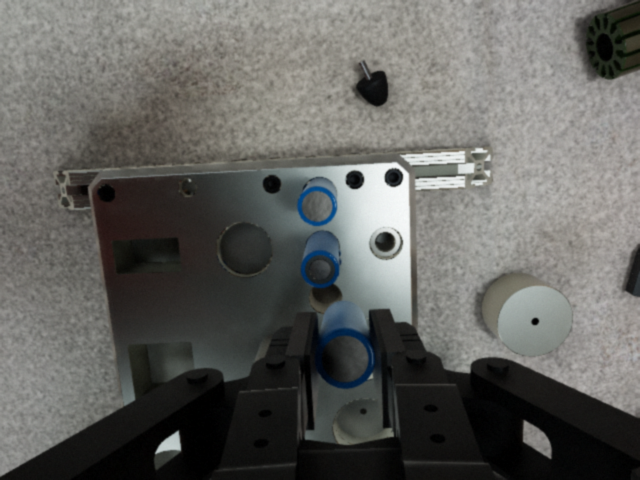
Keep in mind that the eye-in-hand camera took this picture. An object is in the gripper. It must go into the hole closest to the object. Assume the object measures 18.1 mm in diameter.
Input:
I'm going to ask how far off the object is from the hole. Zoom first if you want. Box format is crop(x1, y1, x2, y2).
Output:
crop(210, 170, 500, 460)
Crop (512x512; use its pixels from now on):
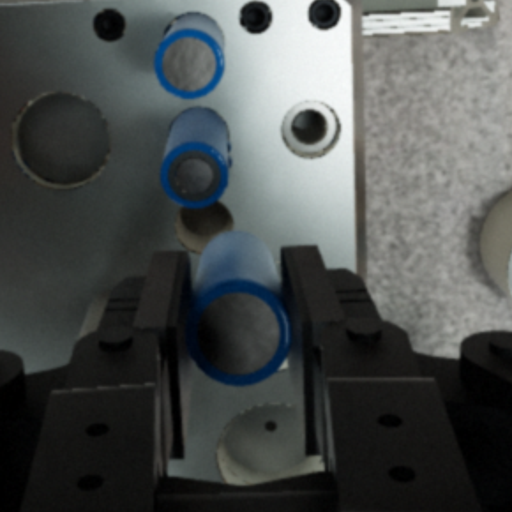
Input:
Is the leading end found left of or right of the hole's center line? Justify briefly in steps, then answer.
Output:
Leading end at [236, 267], hole at [204, 226]
Gap along the axis ≈ 66.3 mm
Pushed straight in, it lands at [230, 191]
Its miss has a component of 27.5 px right
Scale that way ≈ 3.1 px/mm
Offset = 27.5 / 3.1 = 8.9 mm
Final answer: Right
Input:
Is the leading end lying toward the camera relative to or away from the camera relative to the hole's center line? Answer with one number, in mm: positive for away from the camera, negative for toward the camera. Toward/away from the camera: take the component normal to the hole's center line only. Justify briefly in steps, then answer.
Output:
Leading end at [236, 267], hole at [204, 226]
Gap along the axis ≈ 66.3 mm
Pushed straight in, it lands at [230, 191]
Its miss has a component of 33.8 px toward the camera
Scale that way ≈ 2.97 px/mm
Offset = 33.8 / 2.97 = 11.4 mm
Final answer: -11.4
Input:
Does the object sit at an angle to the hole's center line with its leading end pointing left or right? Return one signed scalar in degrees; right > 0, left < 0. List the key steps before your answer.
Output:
Leading end at [236, 267]
50 mm back along its center line: [237, 315]
If it were straight, that would be at [244, 365]
The difference has a component of 5.6 px left
At about 5.44 px/mm, that's 5.6 / 5.44 = 1.0 mm
Its rear end leans asin(1.0 / 50) = 1° that way, so its leading end points right
Final answer: 1
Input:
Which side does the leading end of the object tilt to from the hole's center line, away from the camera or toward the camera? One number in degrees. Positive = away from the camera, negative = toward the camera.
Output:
11
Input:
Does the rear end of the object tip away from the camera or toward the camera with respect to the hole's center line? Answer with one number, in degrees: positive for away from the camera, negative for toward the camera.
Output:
-11
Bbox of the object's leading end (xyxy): [199, 229, 273, 304]
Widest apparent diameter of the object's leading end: 75 px
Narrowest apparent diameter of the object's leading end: 74 px
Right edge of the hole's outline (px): [232, 225]
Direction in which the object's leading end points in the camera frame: [0.05, 0.00, 1.00]
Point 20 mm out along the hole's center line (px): [203, 247]
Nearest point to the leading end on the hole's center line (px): [201, 311]
